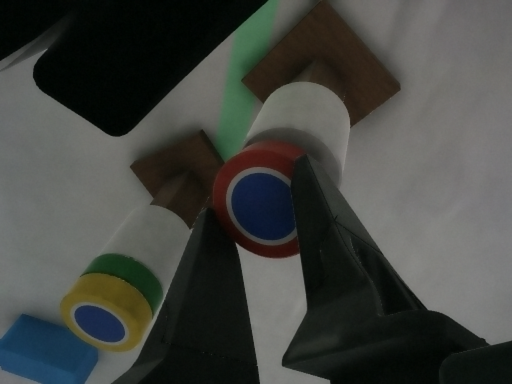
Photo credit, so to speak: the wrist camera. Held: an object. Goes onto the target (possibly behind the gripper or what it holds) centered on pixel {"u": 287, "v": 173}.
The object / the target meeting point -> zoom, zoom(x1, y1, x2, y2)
zoom(190, 80, 390, 280)
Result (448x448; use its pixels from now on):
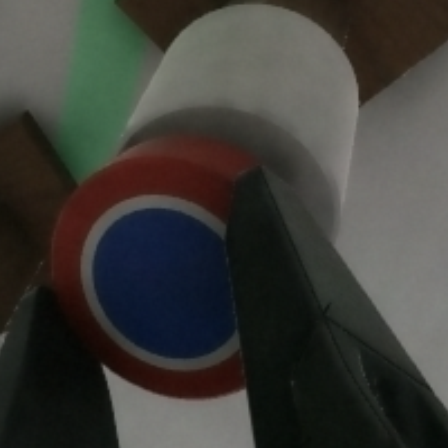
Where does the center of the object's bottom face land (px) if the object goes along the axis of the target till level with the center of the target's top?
(204, 230)
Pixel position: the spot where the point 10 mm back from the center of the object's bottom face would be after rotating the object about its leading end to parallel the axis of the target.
(183, 290)
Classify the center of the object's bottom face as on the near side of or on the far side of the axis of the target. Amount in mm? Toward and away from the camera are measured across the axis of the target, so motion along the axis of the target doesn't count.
far side, 4.7 mm
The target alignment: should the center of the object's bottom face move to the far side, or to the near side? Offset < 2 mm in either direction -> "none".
near side
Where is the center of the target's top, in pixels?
(218, 210)
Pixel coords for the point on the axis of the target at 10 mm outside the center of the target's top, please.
(206, 243)
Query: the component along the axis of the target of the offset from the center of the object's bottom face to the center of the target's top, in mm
7.1 mm
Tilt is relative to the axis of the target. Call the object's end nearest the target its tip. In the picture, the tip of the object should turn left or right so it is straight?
left
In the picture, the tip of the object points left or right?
right
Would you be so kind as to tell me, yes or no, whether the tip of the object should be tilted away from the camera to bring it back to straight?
No
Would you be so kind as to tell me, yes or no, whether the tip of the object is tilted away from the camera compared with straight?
Yes
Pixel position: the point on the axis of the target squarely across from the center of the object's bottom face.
(210, 233)
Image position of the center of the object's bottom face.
(196, 253)
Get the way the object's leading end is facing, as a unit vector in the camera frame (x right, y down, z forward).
[0.38, -0.37, 0.85]
